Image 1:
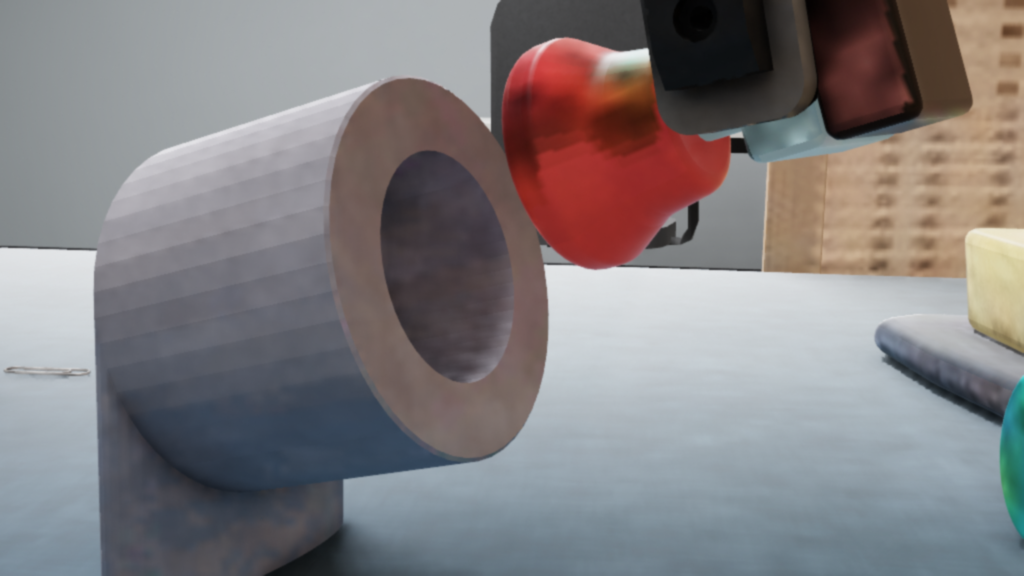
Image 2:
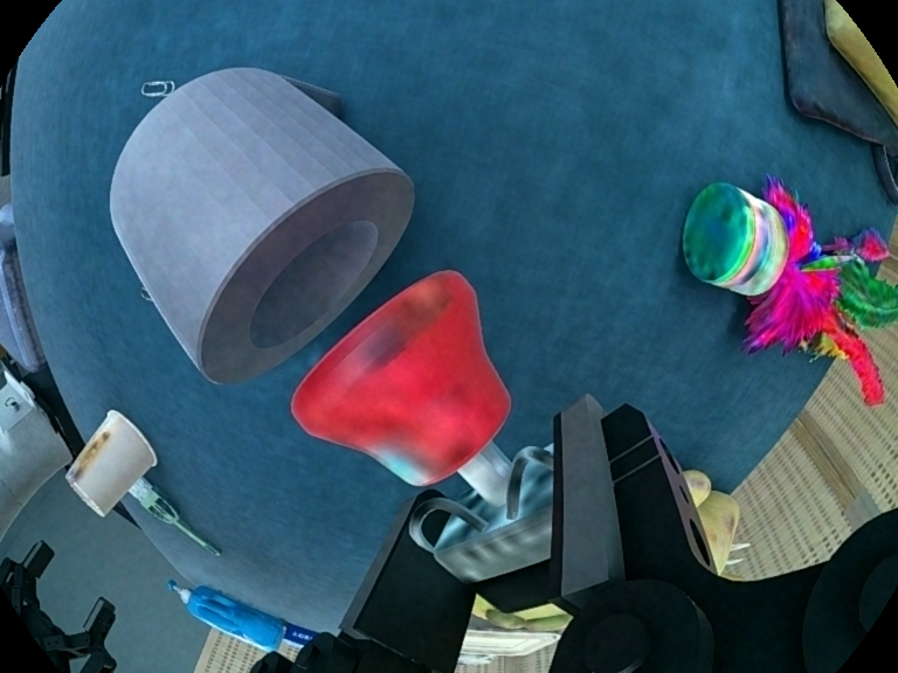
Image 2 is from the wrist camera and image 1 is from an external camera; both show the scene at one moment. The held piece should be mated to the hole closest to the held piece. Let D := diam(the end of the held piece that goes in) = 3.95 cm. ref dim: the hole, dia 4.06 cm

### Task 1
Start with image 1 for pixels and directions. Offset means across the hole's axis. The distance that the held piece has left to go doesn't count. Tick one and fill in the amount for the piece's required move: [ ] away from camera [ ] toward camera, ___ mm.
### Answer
Toward camera, 10.7 mm
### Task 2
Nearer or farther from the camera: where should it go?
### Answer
nearer
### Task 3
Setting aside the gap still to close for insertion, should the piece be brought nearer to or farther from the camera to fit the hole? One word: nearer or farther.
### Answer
nearer
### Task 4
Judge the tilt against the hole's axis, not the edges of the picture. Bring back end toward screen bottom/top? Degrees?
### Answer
Toward screen bottom, 3°
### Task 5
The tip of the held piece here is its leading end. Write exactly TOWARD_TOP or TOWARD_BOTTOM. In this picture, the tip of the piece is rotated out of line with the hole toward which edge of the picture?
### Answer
TOWARD_BOTTOM
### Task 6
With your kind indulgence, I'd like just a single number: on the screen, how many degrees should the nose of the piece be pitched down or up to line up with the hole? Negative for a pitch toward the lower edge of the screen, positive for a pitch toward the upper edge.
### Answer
+3°
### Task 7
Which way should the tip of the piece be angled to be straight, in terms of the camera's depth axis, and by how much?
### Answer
Toward the camera, 4°
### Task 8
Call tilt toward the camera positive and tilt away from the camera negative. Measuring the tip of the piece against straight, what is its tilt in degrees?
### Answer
-4°
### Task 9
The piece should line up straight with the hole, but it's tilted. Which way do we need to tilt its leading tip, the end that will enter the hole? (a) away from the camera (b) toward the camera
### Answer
b
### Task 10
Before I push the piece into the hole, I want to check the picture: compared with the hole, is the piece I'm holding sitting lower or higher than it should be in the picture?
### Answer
higher
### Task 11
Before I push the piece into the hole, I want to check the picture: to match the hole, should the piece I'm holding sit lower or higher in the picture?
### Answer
lower
